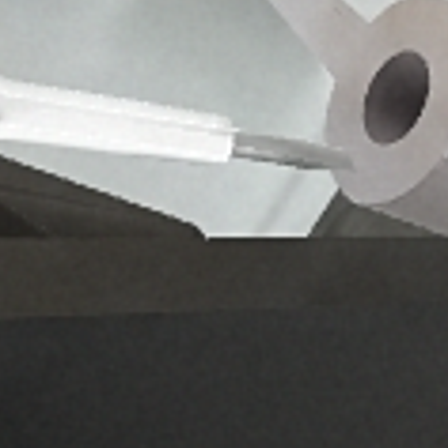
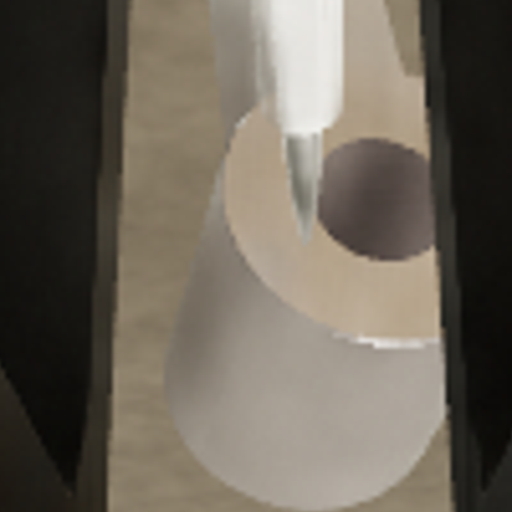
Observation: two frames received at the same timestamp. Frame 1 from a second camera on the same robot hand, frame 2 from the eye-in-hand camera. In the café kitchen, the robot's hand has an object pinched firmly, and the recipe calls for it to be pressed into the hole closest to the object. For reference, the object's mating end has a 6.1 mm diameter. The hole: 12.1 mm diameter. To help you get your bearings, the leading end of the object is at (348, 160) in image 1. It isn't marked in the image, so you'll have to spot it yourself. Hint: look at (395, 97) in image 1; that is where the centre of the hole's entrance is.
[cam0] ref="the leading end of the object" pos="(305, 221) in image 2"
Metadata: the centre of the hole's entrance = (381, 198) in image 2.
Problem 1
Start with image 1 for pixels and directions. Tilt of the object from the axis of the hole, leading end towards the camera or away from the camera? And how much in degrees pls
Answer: 5 degrees towards
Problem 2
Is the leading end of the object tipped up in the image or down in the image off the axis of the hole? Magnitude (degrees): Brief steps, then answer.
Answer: Leading end at (348, 160)
30 mm back along its center line: (114, 126)
If it were straight, that would be at (139, 81)
The difference has a component of 51.8 px down in the image
At about 9.07 px/mm, that's 51.8 / 9.07 = 5.7 mm
Its back end leans asin(5.7 / 30) = 11° that way, so its leading end points up in the image
Answer: 11 degrees up
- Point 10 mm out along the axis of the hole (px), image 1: (332, 71)
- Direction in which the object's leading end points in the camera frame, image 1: [0.86, 0.13, 0.49]
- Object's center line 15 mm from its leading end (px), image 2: (301, 115)
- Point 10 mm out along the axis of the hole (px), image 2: (409, 133)
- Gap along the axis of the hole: 4.5 mm
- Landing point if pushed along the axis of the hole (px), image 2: (294, 250)
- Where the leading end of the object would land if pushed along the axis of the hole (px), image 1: (377, 171)
